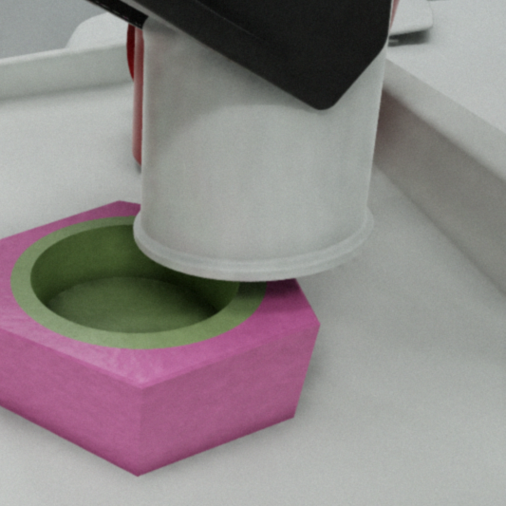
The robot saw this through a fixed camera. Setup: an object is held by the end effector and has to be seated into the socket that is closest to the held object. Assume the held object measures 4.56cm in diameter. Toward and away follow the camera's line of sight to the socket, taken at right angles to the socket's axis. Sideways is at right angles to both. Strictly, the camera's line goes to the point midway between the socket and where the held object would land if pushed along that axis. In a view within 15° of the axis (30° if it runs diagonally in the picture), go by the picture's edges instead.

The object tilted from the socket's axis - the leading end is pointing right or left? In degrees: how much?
right, 4 degrees

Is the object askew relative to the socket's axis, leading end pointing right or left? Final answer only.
right

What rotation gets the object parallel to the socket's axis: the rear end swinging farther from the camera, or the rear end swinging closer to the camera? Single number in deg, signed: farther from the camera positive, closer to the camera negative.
-1

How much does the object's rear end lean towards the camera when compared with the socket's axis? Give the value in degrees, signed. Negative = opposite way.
-1

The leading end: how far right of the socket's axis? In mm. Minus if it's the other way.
23

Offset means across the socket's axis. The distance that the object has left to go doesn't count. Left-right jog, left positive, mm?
23 mm
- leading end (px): x=241, y=228
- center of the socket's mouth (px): x=127, y=271
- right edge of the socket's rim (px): x=239, y=278
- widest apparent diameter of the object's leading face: 238 px
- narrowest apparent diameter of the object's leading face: 97 px
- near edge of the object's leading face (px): x=244, y=282
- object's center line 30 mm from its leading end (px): x=250, y=97
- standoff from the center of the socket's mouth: 8 mm
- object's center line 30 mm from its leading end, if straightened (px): x=262, y=97
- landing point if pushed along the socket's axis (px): x=236, y=257
